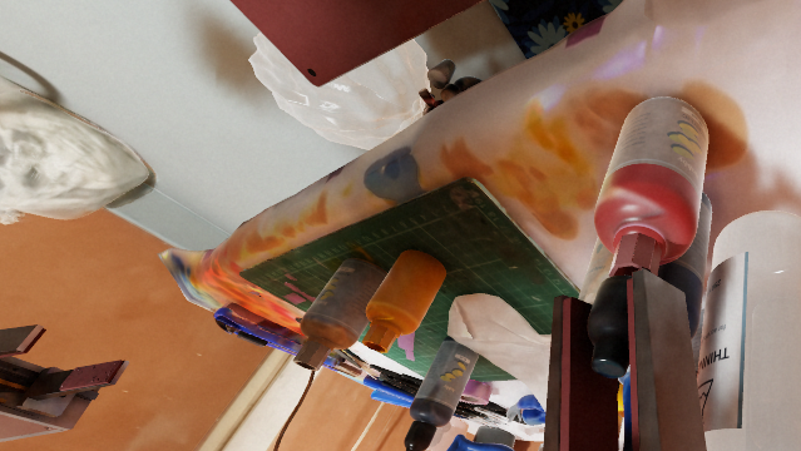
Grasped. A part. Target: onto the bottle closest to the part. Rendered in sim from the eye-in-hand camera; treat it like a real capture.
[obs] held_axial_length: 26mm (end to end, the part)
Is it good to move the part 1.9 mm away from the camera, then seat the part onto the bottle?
No. That move goes the wrong way. Tilt the part's rear end 5 degrees away from the camera, pivoting on its leading end. Move the part 1.9 mm towards the camera. Then push it straight on.
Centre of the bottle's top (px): (632, 278)
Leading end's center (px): (628, 296)
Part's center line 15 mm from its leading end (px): (618, 336)
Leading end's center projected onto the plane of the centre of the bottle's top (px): (632, 281)
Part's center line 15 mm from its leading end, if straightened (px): (618, 338)
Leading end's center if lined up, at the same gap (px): (628, 292)
